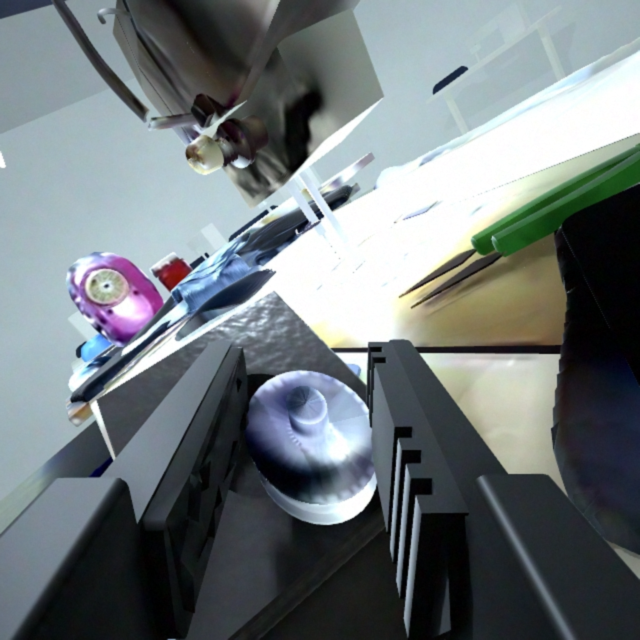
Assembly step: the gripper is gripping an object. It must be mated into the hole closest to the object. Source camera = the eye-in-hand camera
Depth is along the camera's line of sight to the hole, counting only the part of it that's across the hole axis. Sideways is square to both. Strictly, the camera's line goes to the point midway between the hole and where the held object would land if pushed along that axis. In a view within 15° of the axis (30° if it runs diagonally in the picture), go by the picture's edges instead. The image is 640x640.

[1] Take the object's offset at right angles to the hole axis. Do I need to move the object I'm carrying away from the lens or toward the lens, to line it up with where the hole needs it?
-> I need to move it away from the lens.
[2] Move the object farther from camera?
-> Yes
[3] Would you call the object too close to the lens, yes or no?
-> Yes
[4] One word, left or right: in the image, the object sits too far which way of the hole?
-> right
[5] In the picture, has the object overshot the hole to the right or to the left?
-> It has overshot to the right.
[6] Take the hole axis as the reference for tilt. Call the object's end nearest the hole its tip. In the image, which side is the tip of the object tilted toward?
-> Left
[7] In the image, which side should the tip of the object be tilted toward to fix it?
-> Right
